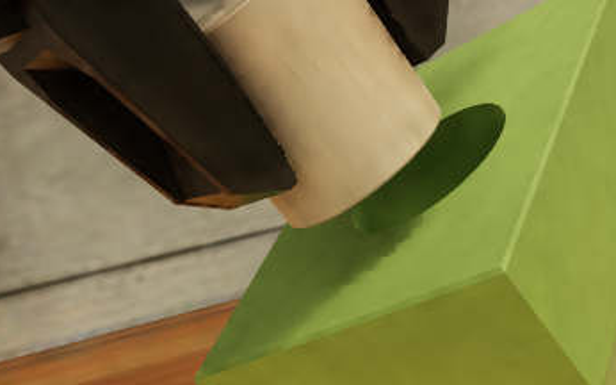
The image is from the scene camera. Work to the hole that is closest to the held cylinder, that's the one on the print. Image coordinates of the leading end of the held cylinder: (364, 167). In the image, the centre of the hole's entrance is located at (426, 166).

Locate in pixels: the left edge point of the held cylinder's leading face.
(290, 225)
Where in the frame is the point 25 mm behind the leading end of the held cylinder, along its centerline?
(257, 23)
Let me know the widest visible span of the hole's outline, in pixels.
189 px
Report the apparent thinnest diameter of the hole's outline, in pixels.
65 px
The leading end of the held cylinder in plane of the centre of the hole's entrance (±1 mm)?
No
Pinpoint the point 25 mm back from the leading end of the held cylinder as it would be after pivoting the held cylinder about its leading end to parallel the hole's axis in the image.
(254, 27)
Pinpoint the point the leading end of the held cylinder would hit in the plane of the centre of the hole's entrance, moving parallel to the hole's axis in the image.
(395, 205)
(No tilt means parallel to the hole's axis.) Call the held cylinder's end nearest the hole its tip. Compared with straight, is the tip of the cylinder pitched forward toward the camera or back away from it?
The tip is pitched forward toward the camera.
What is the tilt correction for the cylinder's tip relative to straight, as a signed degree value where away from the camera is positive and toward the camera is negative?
+4°
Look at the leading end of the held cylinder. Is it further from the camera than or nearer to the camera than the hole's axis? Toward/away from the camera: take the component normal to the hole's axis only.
Nearer
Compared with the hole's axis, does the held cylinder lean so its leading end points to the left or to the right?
Left
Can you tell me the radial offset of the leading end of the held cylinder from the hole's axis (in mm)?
9 mm
